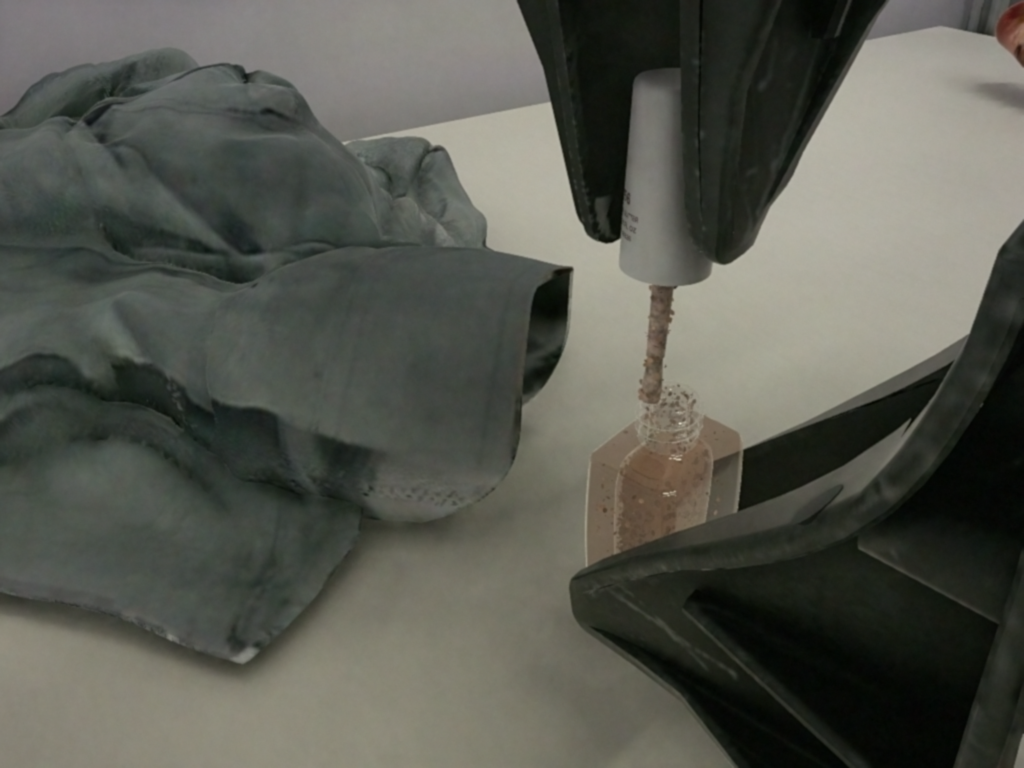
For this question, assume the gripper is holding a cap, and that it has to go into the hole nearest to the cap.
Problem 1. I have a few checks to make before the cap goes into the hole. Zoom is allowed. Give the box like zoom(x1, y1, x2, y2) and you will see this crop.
zoom(520, 250, 740, 470)
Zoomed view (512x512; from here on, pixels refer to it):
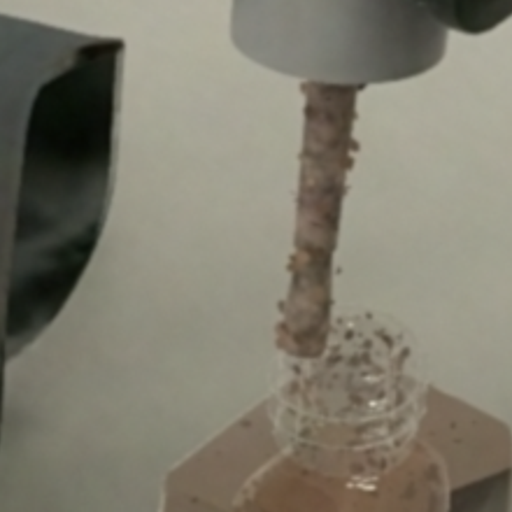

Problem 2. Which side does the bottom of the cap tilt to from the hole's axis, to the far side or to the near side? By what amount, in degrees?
3° to the near side

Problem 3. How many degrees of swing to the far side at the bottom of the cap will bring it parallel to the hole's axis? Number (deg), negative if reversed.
3

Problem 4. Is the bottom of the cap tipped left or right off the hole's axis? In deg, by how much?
3° left

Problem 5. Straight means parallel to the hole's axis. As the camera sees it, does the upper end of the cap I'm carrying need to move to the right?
No

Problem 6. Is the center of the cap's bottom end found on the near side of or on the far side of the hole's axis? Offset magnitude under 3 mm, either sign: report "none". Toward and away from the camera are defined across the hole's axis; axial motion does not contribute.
near side

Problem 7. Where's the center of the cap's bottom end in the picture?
(299, 354)

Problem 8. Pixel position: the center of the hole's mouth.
(351, 339)

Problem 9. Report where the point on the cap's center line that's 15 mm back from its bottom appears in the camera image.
(318, 173)

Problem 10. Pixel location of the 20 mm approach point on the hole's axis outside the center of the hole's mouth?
(367, 103)

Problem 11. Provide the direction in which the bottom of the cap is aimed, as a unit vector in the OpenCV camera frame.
[-0.02, 0.86, 0.51]

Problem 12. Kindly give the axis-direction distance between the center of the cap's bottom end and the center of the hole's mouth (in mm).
1.0

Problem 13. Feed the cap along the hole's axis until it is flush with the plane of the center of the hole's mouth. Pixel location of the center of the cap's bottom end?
(298, 365)

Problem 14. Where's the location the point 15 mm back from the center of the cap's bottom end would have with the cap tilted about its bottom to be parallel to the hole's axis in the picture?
(308, 177)
